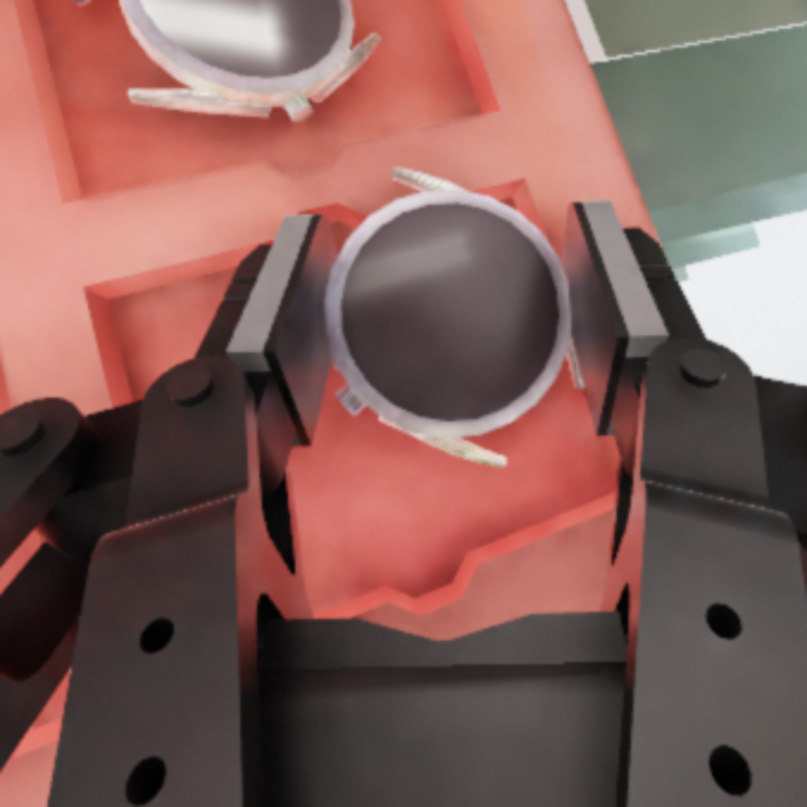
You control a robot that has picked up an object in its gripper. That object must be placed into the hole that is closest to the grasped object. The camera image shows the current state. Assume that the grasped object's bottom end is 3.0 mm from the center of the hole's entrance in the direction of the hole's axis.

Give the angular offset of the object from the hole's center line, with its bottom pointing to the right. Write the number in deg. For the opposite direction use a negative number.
2.2

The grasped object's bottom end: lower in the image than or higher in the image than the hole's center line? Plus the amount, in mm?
16.2 mm higher

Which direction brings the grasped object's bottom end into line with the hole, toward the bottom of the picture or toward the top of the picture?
down

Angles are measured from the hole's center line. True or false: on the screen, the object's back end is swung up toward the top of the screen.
False
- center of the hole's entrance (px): (376, 397)
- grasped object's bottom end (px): (445, 316)
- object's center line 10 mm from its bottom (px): (452, 309)
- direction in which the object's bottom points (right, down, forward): [-0.14, 0.12, 0.98]
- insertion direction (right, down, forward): [-0.18, 0.19, 0.97]
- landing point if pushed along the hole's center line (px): (443, 319)
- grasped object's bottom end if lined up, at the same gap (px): (377, 397)
